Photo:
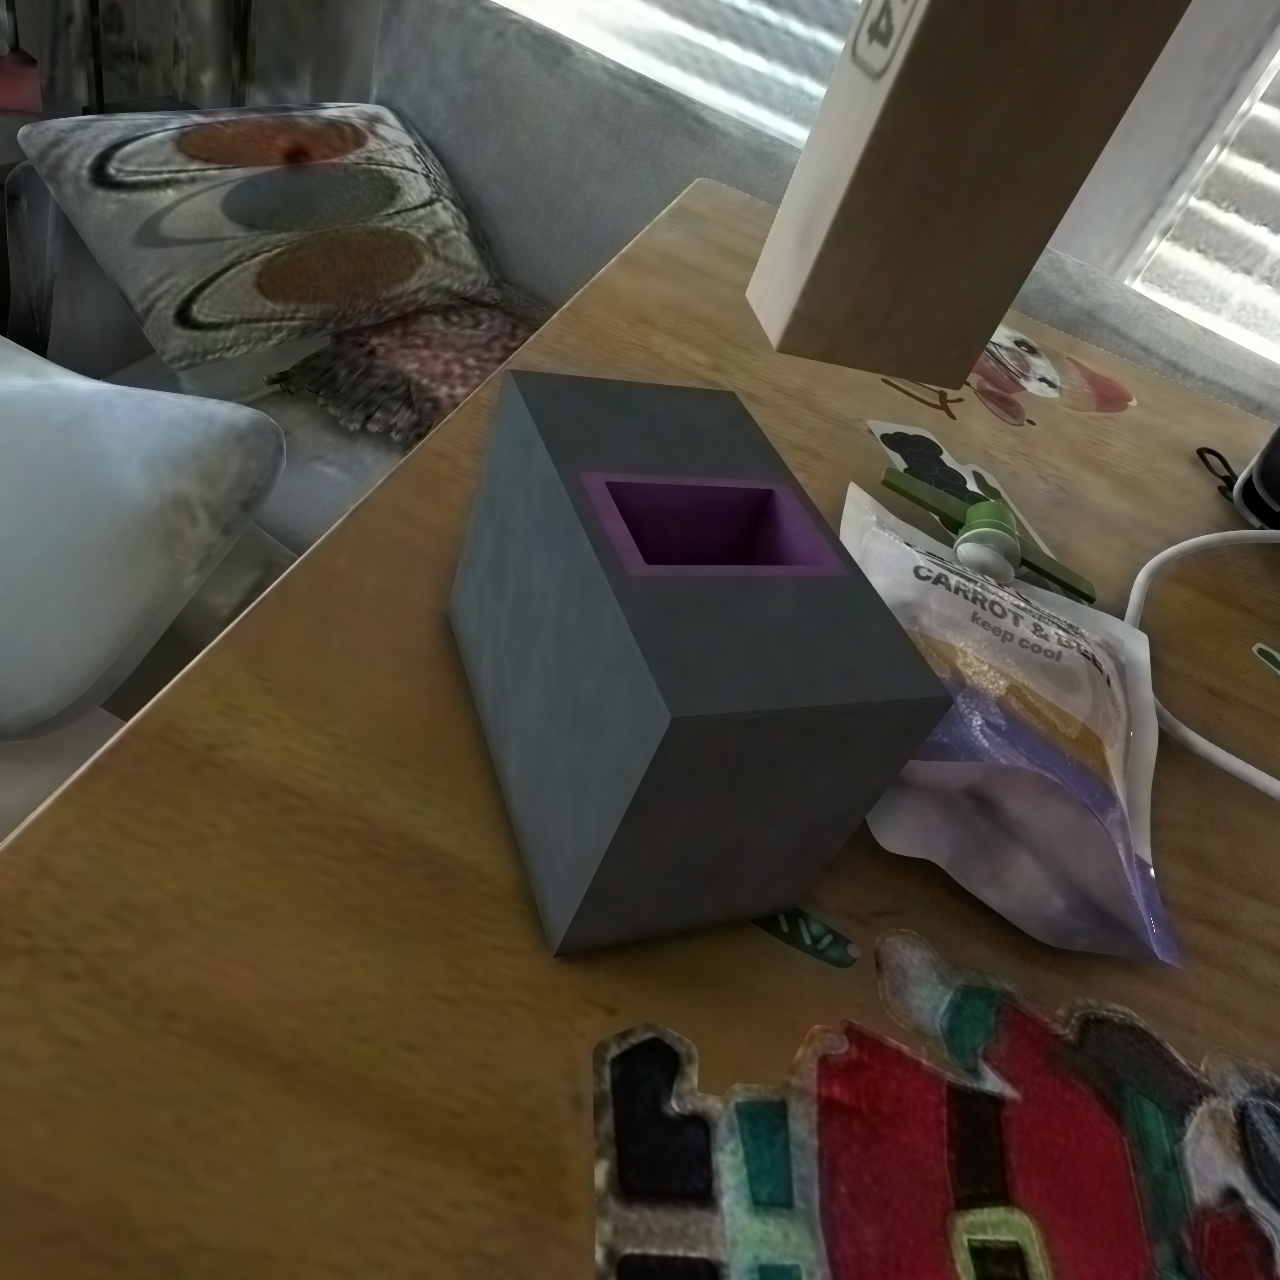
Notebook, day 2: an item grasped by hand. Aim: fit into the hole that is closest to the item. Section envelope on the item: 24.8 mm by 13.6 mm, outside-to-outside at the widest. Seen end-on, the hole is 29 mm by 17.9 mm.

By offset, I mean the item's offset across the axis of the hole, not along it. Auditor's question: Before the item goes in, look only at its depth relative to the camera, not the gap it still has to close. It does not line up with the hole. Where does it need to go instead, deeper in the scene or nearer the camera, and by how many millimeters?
Deeper in the scene, 2.5 mm

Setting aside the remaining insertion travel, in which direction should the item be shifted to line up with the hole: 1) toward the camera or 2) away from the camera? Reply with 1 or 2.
2

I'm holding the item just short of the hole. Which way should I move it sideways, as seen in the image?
Left.

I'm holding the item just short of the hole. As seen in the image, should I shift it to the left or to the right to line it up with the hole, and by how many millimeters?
To the left, 6.0 mm

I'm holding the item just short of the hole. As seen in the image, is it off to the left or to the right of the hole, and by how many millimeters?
To the right, 6.0 mm

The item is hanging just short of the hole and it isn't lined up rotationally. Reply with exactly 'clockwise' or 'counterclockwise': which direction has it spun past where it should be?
clockwise
